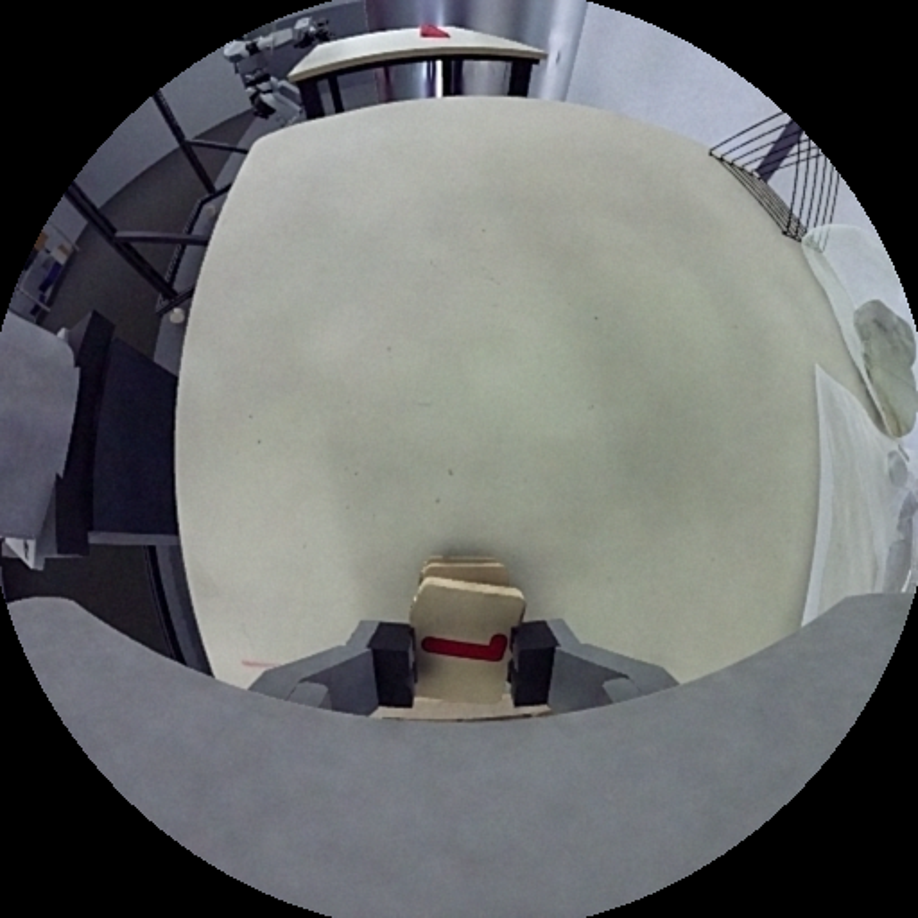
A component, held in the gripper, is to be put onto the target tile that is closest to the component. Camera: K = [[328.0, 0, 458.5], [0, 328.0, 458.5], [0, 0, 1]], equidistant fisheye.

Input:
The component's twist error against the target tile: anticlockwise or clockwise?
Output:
The twist error is clockwise.
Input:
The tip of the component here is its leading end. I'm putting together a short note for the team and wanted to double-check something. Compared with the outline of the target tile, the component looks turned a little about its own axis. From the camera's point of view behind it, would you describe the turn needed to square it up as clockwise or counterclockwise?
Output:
Counterclockwise
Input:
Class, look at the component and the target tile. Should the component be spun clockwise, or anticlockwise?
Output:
anticlockwise
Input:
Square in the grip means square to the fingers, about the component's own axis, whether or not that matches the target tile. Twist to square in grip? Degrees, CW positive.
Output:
-9°
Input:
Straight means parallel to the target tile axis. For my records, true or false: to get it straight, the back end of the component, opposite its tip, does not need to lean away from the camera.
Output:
True
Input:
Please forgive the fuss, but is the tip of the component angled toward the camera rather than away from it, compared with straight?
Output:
Yes
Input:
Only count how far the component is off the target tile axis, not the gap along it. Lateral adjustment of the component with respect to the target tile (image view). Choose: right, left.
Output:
Right
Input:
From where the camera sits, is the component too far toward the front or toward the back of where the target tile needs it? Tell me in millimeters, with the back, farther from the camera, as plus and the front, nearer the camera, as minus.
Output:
+2 mm
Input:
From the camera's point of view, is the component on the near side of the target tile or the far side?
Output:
The far side.
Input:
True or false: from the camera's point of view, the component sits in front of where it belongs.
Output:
False
